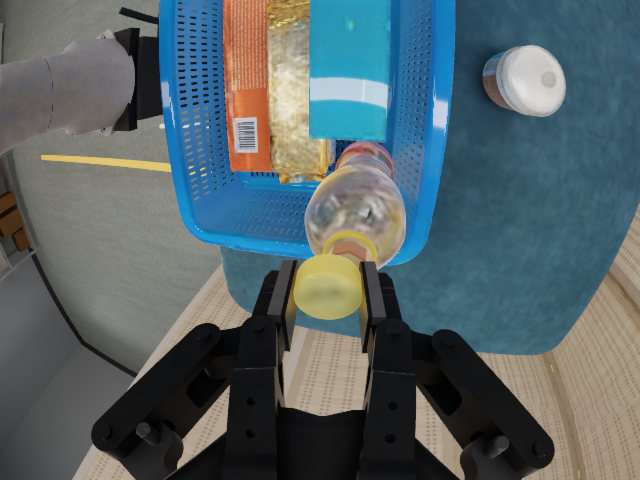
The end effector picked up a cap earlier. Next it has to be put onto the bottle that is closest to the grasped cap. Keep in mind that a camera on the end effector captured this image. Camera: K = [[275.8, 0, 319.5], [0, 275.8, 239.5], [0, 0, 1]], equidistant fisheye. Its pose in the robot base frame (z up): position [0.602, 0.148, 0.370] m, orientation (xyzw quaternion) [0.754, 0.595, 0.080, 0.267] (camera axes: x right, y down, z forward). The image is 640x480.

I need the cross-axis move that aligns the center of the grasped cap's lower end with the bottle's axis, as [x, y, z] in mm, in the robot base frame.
[7.8, 4.6, 0.0]
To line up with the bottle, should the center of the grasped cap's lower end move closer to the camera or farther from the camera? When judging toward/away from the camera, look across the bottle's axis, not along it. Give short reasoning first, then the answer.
Leading end at (328, 277), bottle at (346, 270)
Gap along the axis ≈ 15.2 mm
Pushed straight on, it lands at (334, 259)
Its miss has a component of 8.2 px closer to the camera
Scale that way ≈ 1.6 px/mm
Offset = 8.2 / 1.6 = 5.1 mm
Final answer: farther
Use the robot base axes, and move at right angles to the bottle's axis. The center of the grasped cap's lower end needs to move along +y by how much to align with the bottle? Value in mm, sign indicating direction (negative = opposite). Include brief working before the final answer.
Move right ≈ 7.4 mm, along [0.42, 0.91, 0.00]
Move farther from the camera ≈ 5.1 mm, along [0.91, -0.42, 0.00]
y: 7.4 × 0.91 + 5.1 × -0.42 = 4.6 mm
Final answer: 4.6
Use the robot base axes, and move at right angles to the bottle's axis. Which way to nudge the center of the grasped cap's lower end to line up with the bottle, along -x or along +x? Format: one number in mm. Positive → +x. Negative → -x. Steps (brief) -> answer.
Move right ≈ 7.4 mm, along [0.42, 0.91, 0.00]
Move farther from the camera ≈ 5.1 mm, along [0.91, -0.42, 0.00]
x: 7.4 × 0.42 + 5.1 × 0.91 = 7.7 mm
Final answer: 7.7
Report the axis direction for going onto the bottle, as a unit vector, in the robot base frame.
[0.00, 0.00, -1.00]
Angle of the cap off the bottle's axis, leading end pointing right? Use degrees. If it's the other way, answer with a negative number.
-8
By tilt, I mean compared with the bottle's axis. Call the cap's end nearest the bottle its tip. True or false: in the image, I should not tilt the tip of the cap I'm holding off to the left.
True
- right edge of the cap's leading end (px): (360, 281)
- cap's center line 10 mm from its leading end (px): (327, 293)
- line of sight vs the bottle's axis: 37 degrees
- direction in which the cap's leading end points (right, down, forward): [0.07, -0.59, 0.80]
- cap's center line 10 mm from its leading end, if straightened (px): (324, 291)
